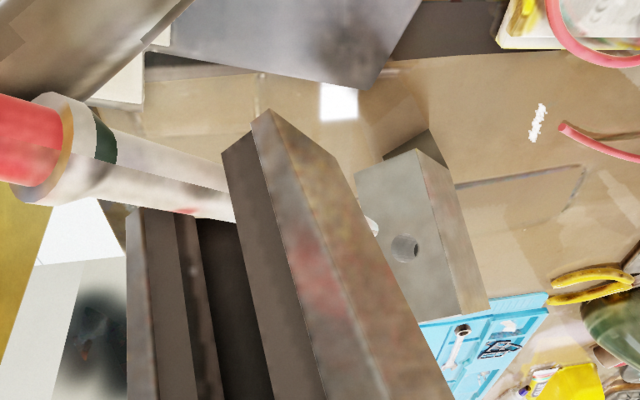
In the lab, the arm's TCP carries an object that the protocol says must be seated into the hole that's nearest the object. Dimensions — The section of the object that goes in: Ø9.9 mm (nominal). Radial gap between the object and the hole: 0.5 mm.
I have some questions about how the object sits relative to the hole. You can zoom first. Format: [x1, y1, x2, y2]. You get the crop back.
[350, 180, 450, 280]
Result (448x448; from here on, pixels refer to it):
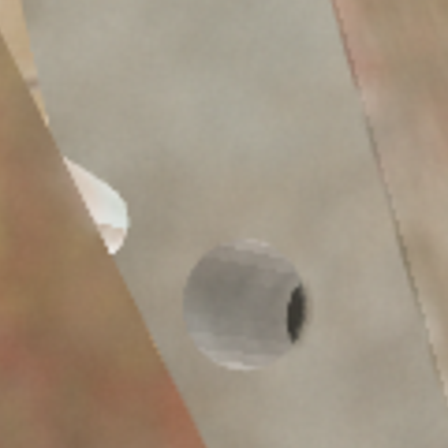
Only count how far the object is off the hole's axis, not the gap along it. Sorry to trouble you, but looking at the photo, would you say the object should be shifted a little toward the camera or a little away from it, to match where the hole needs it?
toward
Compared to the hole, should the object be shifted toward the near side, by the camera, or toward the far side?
Toward the near side, 1 mm.
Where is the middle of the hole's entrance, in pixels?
(243, 304)
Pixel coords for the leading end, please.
(89, 222)
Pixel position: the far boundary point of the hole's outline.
(183, 292)
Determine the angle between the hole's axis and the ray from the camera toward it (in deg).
23
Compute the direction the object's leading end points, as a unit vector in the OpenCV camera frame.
[0.48, 0.15, 0.86]
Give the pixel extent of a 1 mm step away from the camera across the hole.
11.2
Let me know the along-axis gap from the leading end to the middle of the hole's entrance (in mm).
28
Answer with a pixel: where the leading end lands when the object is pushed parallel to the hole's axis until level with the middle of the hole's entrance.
(237, 253)
